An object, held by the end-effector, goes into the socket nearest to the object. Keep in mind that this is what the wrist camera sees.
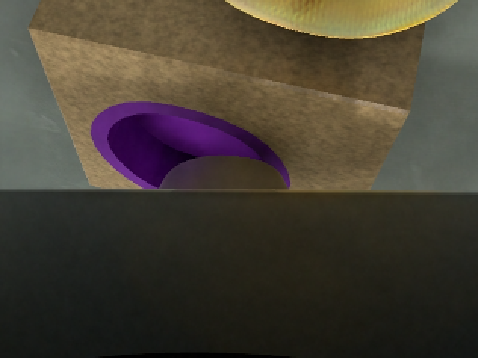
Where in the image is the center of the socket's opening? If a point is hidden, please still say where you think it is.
(187, 163)
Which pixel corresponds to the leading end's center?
(222, 182)
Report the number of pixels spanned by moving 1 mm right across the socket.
3.5
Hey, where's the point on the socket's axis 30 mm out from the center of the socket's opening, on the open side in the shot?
(156, 259)
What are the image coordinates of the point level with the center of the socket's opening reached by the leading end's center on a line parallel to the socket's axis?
(231, 152)
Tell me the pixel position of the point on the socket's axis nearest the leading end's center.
(178, 191)
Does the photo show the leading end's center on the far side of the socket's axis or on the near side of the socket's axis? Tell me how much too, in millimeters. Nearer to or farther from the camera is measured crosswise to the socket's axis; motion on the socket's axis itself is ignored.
Near side, 14.3 mm
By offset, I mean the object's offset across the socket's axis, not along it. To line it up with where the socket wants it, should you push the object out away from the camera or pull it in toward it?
Push out
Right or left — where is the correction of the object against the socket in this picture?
Left
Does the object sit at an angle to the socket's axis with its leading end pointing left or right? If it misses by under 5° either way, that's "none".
Left
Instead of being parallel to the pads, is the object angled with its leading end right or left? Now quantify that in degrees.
Unclear from this view: somewhere between 61° left and 23° right. I'd look again from closer, or from another side.
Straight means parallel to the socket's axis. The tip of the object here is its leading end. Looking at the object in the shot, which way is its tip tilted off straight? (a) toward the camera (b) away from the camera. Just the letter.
b
